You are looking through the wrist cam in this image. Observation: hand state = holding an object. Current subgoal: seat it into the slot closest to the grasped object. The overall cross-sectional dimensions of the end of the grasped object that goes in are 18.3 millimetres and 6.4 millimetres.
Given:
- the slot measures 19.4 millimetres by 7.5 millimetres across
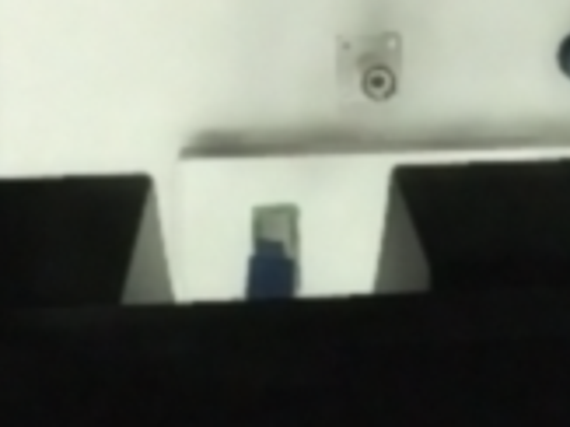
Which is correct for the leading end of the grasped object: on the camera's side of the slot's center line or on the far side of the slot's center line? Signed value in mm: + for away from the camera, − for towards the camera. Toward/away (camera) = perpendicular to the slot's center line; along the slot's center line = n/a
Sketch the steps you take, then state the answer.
Leading end at [264, 280], slot at [276, 249]
Gap along the axis ≈ 29.8 mm
Pushed straight in, it lands at [262, 217]
Its miss has a component of 33.5 px towards the camera
Scale that way ≈ 3.77 px/mm
Offset = 33.5 / 3.77 = 8.9 mm
Final answer: -8.9

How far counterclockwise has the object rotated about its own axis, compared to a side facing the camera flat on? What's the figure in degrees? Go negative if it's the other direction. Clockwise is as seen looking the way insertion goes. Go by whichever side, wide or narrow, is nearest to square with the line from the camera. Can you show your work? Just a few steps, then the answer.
Across its leading end, its midline runs from [250, 278] to [279, 282]
Square to the camera, that would run from [249, 281] to [279, 279]
So it's rolled about 9° clockwise
Final answer: -9

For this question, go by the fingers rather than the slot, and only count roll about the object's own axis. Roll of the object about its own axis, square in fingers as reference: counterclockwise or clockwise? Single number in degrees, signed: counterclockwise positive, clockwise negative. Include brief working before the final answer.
Across its leading end, its midline runs from [250, 278] to [279, 282]
Square in the fingers, that would run from [249, 281] to [279, 279]
So it's rolled about 9° clockwise
Final answer: -9
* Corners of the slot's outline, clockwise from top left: [261, 213], [290, 212], [292, 285], [262, 286]
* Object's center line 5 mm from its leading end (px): [265, 293]
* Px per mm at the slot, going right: 3.9
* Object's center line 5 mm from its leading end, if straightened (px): [265, 293]
